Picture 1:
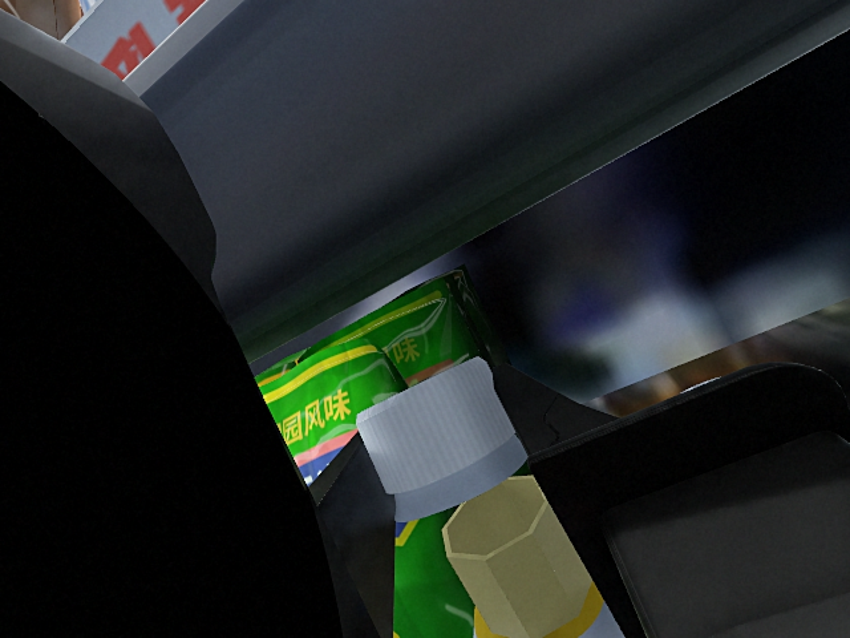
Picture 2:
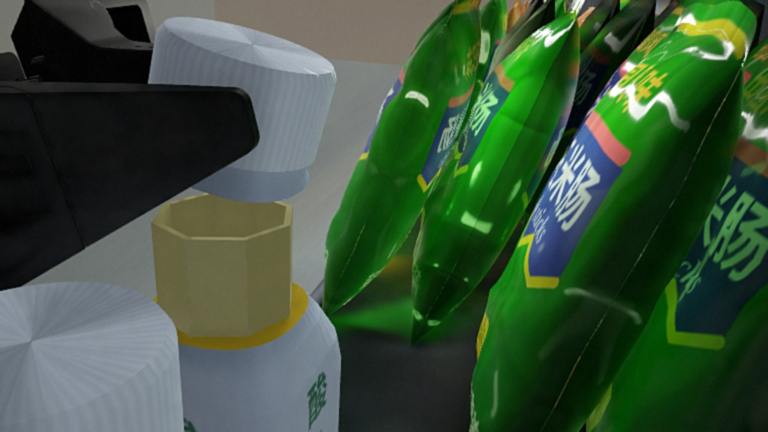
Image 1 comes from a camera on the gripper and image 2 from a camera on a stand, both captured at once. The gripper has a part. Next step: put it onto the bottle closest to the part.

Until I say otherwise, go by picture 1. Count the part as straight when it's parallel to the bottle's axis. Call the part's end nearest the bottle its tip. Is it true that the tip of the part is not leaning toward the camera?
No
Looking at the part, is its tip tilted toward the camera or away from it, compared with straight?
toward
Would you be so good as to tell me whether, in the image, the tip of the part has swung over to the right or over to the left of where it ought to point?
It has swung 5° over to the left.
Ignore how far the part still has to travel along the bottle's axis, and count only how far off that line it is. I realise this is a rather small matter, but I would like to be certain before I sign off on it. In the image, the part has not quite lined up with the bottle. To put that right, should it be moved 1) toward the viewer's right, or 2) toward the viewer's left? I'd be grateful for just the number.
1
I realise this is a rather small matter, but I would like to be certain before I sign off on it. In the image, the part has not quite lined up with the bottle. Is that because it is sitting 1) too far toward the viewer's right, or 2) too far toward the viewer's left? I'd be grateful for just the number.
2
